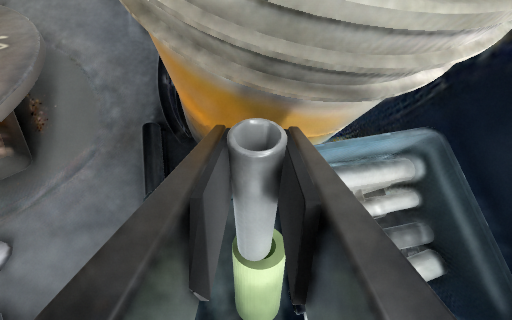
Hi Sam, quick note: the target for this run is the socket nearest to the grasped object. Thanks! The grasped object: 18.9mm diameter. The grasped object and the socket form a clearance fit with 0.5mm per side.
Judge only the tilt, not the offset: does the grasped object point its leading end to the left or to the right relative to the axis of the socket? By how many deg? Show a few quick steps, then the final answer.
Leading end at [254, 244]
50 mm back along its center line: [255, 192]
If it were straight, that would be at [255, 171]
The difference has a component of 1.2 px to the right
At about 2.31 px/mm, that's 1.2 / 2.31 = 0.5 mm
Its back end leans asin(0.5 / 50) = 1° that way, so its leading end points to the left
So: Left, 1 degree

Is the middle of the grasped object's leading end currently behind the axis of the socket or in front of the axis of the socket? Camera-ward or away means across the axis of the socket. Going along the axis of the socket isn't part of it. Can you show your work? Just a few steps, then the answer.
Leading end at [254, 244], socket at [259, 244]
Gap along the axis ≈ 5.2 mm
Pushed straight in, it lands at [254, 250]
Its miss has a component of 5.8 px toward the viewer
Scale that way ≈ 1.44 px/mm
Offset = 5.8 / 1.44 = 4.0 mm
So: In front

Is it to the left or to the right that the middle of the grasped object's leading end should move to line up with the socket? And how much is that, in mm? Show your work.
Leading end at [254, 244], socket at [259, 244]
Gap along the axis ≈ 5.2 mm
Pushed straight in, it lands at [254, 250]
Its miss has a component of 5.0 px to the left
Scale that way ≈ 1.7 px/mm
Offset = 5.0 / 1.7 = 2.9 mm
So: Right, 2.9 mm

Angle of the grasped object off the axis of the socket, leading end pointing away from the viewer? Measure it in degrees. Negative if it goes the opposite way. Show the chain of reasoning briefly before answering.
If it were straight, the grasped object would be seen about 38° from end-on
It's seen about 23° from end-on
Its back end leans 38 - 23 = 15° toward the viewer, so its leading end points away from the viewer
So: 15

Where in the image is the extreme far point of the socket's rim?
[259, 231]

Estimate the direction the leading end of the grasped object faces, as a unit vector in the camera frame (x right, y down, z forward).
[-0.02, 0.69, 0.72]
